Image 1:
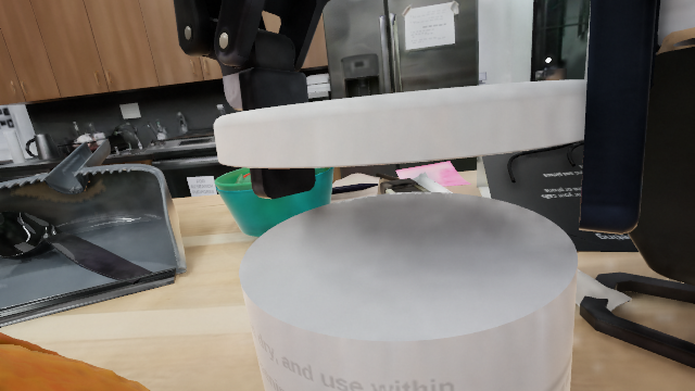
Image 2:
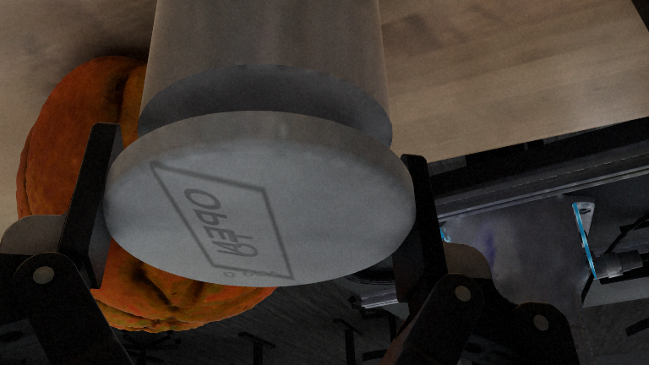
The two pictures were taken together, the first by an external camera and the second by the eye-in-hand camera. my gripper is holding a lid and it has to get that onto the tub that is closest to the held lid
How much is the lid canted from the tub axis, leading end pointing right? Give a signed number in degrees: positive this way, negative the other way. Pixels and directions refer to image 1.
-1

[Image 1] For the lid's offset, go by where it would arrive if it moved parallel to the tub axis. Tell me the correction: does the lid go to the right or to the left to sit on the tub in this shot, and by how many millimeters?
To the left, 1.7 millimeters

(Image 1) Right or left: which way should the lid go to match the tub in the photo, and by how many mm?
Left, 1.7 mm

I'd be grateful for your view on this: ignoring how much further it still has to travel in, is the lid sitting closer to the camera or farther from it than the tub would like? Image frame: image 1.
farther

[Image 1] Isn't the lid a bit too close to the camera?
No

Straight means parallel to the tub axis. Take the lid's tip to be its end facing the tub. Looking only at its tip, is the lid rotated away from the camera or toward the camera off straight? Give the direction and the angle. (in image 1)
Toward the camera, 4°

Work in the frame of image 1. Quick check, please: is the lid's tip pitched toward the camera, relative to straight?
Yes

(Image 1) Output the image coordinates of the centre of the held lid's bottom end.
(393, 142)

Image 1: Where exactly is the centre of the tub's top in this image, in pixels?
(394, 235)

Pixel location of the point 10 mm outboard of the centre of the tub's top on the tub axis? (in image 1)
(391, 195)

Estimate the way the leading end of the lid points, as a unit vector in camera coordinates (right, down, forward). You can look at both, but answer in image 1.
[0.09, 0.97, 0.22]

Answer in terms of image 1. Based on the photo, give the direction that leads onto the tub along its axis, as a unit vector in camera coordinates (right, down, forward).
[0.12, 0.95, 0.27]

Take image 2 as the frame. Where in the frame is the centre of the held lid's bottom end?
(264, 204)

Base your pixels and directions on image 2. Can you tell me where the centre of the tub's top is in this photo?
(267, 145)

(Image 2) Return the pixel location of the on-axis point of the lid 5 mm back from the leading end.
(264, 220)

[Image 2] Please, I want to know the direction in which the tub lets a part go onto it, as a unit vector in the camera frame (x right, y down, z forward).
[-0.04, -0.88, 0.47]

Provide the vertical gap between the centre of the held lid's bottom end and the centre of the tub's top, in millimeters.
21.7

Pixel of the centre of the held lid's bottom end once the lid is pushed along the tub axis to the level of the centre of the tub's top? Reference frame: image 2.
(265, 135)

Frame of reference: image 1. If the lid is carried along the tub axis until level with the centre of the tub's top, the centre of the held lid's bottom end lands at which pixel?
(400, 226)

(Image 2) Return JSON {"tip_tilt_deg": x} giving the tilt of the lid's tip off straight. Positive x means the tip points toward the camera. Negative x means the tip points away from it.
{"tip_tilt_deg": -4}
